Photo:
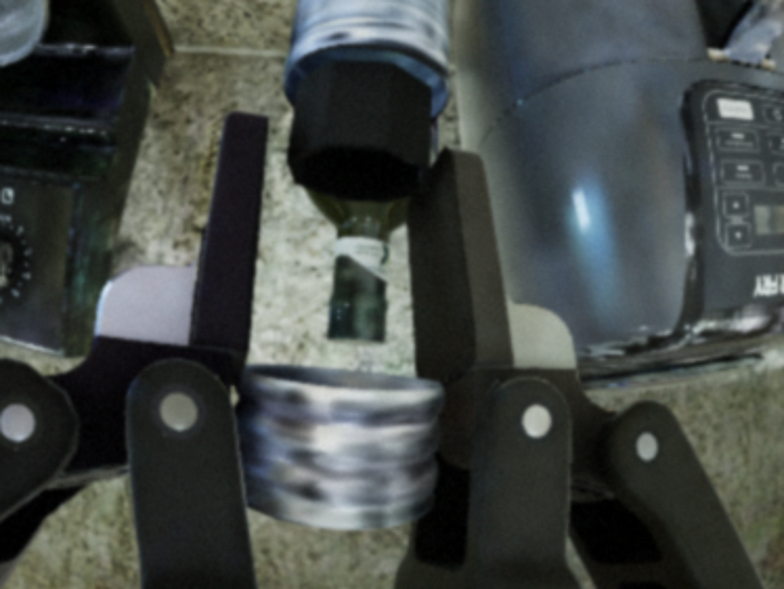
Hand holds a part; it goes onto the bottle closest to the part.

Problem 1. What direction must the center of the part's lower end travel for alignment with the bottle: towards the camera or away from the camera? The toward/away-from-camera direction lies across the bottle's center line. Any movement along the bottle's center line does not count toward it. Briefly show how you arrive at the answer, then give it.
Leading end at [340, 376], bottle at [359, 176]
Gap along the axis ≈ 32.1 mm
Pushed straight on, it lands at [357, 171]
Its miss has a component of 4.7 px towards the camera
Scale that way ≈ 2.5 px/mm
Offset = 4.7 / 2.5 = 1.9 mm
Answer: away

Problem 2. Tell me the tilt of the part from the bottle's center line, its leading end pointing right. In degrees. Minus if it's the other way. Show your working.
Leading end at [340, 376]
10 mm back along its center line: [334, 443]
If it were straight, that would be at [335, 445]
The difference has a component of 1.0 px left
At about 7.16 px/mm, that's 1.0 / 7.16 = 0.1 mm
Its back end leans asin(0.1 / 10) = 1° that way, so its leading end points right
Answer: 1

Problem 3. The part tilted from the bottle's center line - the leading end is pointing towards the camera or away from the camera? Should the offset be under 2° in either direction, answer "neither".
towards
